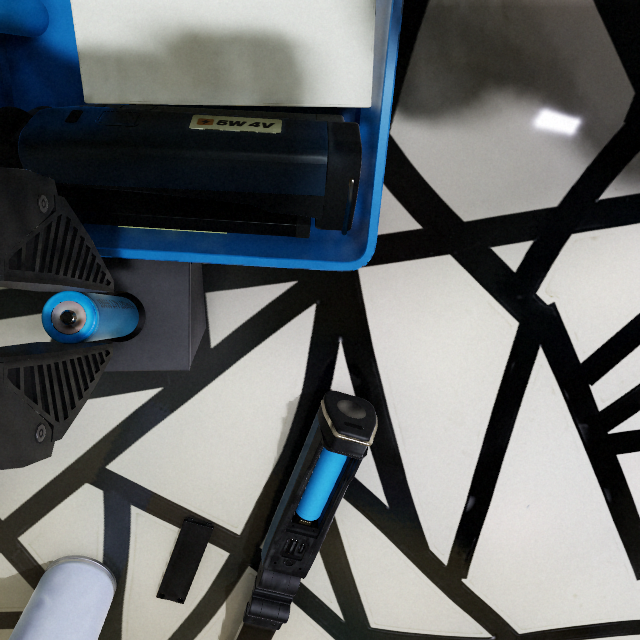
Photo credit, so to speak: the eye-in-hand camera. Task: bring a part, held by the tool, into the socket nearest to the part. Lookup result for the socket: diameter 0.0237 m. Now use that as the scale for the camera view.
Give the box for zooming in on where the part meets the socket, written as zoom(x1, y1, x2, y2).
zoom(60, 250, 170, 360)
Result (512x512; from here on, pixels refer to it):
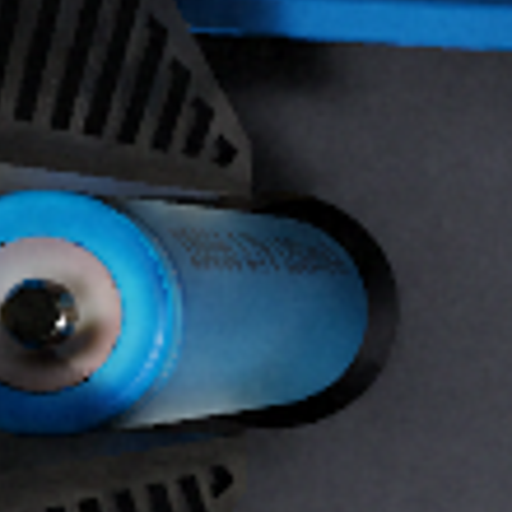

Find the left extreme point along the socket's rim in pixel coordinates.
(148, 309)

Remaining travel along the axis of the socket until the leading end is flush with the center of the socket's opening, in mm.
Unclear from nearly end-on: roughly 0 to 11 mm. A look from the side would help.

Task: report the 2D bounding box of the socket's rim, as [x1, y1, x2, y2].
[148, 190, 399, 428]

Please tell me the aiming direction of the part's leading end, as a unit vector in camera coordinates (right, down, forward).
[-0.10, -0.01, 0.99]

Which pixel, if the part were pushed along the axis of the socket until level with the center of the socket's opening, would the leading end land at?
(279, 310)

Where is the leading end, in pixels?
(273, 310)

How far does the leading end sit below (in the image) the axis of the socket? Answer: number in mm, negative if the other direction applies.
0.1

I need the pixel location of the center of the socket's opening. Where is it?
(274, 309)

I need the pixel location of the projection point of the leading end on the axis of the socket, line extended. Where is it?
(268, 309)

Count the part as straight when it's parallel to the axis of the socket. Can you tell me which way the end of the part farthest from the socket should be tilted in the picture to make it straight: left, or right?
Right

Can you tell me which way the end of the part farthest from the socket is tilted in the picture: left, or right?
Left
